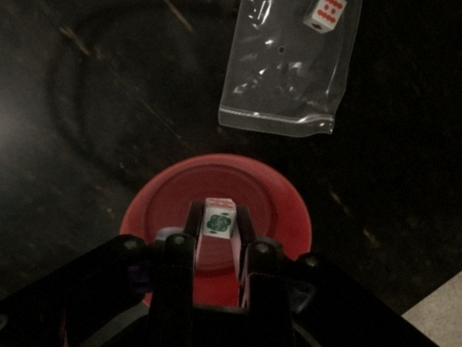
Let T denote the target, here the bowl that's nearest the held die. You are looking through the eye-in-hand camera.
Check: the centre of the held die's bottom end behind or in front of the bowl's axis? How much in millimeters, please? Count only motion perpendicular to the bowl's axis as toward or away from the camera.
27.7 mm in front
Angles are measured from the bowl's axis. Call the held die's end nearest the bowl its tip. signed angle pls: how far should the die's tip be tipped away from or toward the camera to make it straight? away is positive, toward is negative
-7.4°
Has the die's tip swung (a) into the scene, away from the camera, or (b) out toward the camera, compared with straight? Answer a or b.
a
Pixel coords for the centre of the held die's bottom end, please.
(218, 213)
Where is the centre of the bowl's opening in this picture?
(217, 250)
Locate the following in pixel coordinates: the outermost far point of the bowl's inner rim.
(240, 320)
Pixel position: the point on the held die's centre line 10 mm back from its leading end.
(218, 218)
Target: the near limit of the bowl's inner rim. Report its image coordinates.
(189, 161)
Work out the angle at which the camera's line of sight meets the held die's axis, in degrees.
17.8
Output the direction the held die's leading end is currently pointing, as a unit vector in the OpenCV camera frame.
[0.02, -0.28, 0.96]
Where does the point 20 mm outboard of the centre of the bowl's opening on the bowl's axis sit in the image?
(222, 269)
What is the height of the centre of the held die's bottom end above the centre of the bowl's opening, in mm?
7.8
